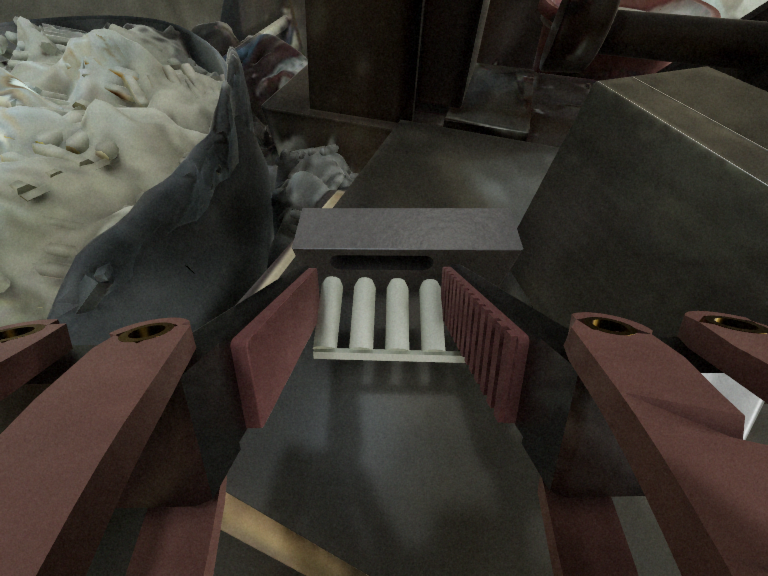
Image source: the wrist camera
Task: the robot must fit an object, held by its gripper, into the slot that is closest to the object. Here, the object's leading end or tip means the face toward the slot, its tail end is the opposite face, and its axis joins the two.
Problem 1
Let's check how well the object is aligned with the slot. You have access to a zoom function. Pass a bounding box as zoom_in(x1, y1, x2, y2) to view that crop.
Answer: zoom_in(250, 200, 490, 440)
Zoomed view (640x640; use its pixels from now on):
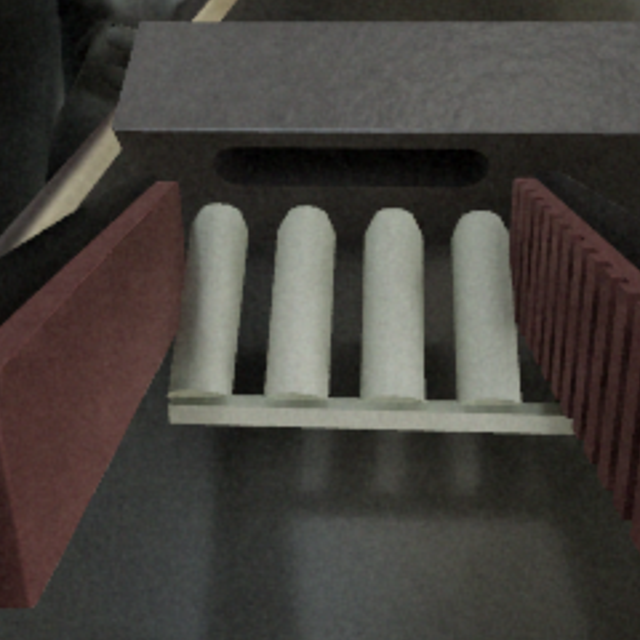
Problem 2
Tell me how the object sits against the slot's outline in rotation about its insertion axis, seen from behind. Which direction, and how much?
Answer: Clockwise, 2 degrees
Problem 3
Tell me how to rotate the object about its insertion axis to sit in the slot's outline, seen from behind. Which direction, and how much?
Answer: Counterclockwise, 2 degrees
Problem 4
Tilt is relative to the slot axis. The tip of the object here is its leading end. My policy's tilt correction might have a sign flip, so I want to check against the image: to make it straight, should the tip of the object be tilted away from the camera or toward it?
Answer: The tip should be tilted away from the camera.
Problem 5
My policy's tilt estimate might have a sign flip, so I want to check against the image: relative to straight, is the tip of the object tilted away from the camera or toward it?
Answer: The tip is tilted toward the camera.
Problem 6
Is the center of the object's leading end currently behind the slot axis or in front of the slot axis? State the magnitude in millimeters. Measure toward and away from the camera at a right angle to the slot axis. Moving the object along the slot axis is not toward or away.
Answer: 14.2 mm in front
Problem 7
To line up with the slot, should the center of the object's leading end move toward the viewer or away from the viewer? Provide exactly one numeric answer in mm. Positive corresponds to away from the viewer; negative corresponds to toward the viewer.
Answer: 14.2
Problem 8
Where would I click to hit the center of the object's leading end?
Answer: (350, 216)
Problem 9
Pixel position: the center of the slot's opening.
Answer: (350, 167)
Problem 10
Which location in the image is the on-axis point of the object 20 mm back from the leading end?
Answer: (346, 344)
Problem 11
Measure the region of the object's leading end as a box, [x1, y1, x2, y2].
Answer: [192, 200, 508, 231]
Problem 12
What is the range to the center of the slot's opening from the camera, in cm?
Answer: 13.3 cm
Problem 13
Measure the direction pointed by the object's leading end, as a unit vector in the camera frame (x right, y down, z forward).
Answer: [0.03, -0.90, 0.43]
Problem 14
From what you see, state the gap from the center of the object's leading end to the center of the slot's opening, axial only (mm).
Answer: 20.0
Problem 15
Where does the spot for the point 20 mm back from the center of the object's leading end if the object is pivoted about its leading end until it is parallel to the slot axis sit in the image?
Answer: (346, 338)
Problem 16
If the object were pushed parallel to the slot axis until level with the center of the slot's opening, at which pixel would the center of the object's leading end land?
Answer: (354, 115)
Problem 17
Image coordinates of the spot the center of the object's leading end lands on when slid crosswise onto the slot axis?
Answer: (346, 262)
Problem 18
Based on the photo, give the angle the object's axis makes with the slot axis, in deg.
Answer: 6
